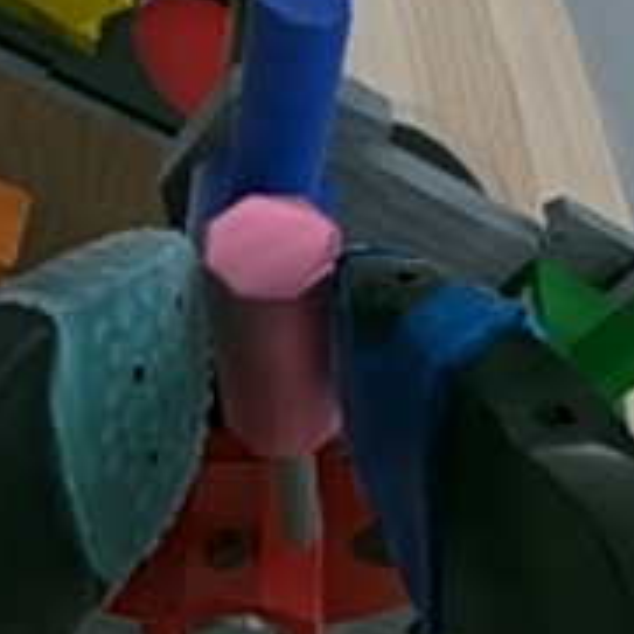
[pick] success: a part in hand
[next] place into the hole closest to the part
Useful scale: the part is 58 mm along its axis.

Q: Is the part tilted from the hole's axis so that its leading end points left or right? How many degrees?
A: Left, 1 degree
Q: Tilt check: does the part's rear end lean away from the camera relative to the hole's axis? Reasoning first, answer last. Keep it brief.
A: If it were straight, the part would be seen about 31° from end-on
It's seen about 26° from end-on
Its rear end leans 31 - 26 = 5° toward the camera, so its leading end points away from the camera
Answer: No
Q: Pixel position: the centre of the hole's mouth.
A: (224, 549)
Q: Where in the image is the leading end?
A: (298, 537)
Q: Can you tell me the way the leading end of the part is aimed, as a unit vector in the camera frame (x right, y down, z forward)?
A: [-0.03, 0.64, 0.77]
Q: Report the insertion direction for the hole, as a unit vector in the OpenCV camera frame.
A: [0.00, 0.70, 0.72]
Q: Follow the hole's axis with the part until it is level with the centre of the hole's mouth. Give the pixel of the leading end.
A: (299, 542)
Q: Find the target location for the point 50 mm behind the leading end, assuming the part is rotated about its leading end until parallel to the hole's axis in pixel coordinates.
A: (262, 264)
